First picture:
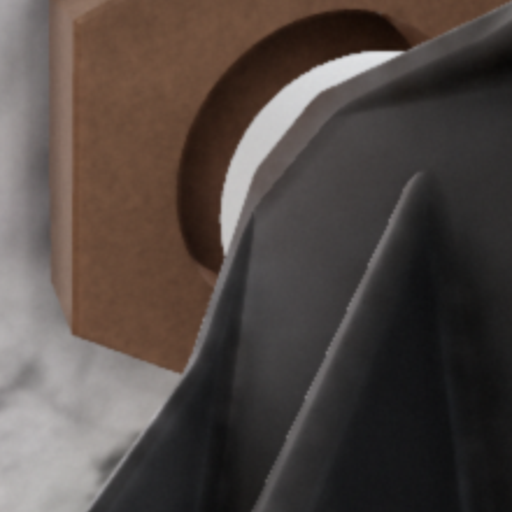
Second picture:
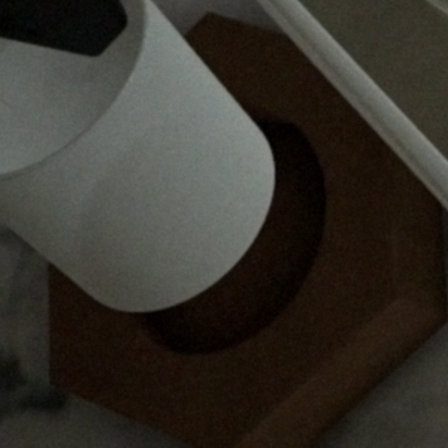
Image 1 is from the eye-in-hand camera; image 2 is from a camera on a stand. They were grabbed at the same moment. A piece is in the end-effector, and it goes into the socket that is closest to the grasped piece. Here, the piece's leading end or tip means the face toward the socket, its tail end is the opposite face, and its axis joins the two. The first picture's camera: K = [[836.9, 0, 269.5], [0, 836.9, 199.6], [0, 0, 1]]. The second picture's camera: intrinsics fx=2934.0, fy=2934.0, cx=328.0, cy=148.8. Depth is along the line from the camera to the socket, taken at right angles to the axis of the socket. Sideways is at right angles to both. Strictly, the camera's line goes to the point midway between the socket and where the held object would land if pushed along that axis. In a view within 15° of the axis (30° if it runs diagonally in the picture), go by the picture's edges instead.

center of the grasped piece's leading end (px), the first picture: [371, 207]
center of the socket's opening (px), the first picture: [332, 173]
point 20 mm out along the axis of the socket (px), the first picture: [402, 227]
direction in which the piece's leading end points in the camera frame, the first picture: [-0.23, -0.23, 0.94]
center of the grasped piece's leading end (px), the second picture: [176, 212]
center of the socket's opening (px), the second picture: [213, 226]
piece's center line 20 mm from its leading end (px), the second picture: [117, 155]
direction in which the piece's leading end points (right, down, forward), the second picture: [0.49, 0.53, 0.70]
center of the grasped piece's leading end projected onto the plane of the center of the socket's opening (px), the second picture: [211, 230]
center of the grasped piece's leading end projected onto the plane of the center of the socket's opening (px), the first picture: [333, 178]
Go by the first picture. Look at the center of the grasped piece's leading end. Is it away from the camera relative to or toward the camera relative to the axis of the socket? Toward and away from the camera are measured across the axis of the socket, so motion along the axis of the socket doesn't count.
away
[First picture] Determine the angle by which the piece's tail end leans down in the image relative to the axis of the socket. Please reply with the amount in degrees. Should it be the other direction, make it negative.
-1.2
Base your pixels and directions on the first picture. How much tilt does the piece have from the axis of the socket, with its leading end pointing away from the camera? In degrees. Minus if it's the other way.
13.8
